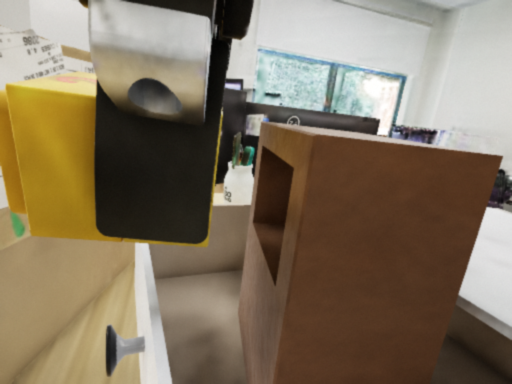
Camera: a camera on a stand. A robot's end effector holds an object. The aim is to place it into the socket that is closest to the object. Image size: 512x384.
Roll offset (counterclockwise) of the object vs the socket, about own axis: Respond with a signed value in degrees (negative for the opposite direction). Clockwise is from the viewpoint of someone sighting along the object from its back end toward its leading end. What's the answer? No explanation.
-10
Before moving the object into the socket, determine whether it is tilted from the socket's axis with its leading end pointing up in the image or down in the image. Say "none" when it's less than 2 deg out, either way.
none
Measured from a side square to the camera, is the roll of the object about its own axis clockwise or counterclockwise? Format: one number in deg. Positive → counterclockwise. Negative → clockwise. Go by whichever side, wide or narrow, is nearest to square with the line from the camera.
-18
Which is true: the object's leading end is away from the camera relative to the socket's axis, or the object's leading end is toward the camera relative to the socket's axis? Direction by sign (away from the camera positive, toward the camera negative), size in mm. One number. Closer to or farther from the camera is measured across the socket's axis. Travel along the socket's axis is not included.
-14
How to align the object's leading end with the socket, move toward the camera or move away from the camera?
away
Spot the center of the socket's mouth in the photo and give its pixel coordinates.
(267, 202)
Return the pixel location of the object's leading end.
(215, 153)
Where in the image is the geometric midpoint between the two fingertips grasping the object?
(171, 201)
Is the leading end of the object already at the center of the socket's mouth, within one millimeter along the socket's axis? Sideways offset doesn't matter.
no
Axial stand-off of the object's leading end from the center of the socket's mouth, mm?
19 mm
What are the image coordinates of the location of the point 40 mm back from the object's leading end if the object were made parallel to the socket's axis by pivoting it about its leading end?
(63, 138)
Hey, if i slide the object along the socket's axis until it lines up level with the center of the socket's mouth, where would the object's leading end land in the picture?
(281, 160)
